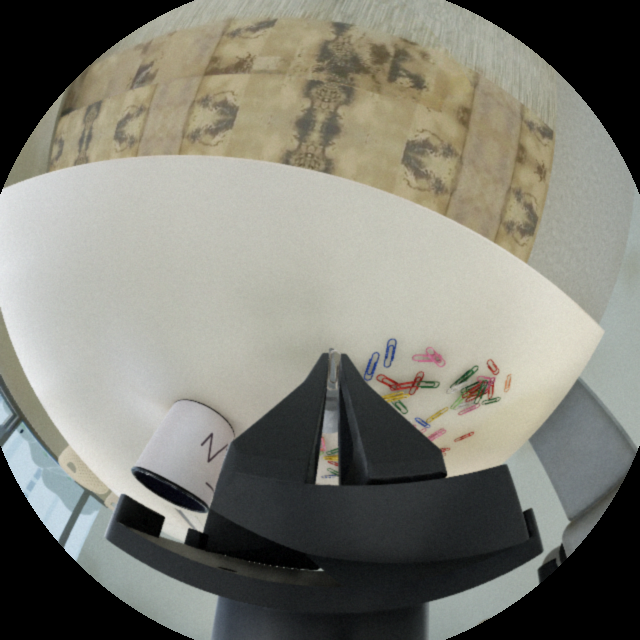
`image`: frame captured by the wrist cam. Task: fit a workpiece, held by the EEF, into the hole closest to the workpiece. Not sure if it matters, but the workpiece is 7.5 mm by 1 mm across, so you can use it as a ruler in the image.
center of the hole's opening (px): (330, 399)
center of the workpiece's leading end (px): (331, 390)
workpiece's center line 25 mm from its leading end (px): (334, 353)
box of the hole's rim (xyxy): [322, 396, 339, 401]
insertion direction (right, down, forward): [-0.02, 0.90, 0.44]
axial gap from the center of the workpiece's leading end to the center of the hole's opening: 7.5 mm
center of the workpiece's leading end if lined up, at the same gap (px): (331, 389)
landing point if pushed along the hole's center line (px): (331, 400)

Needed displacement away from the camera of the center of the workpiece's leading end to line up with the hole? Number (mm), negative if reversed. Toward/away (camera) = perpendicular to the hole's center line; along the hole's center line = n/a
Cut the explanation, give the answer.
0.8

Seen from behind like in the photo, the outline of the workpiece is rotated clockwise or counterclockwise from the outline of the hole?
clockwise

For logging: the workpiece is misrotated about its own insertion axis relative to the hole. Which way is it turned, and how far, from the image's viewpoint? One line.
clockwise 16 degrees

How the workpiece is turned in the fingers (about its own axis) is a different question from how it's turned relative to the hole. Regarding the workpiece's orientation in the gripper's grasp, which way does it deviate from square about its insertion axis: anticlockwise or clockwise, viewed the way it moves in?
Clockwise

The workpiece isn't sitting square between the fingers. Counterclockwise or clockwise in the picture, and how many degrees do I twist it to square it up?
Counterclockwise, 16°
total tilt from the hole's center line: 1 deg
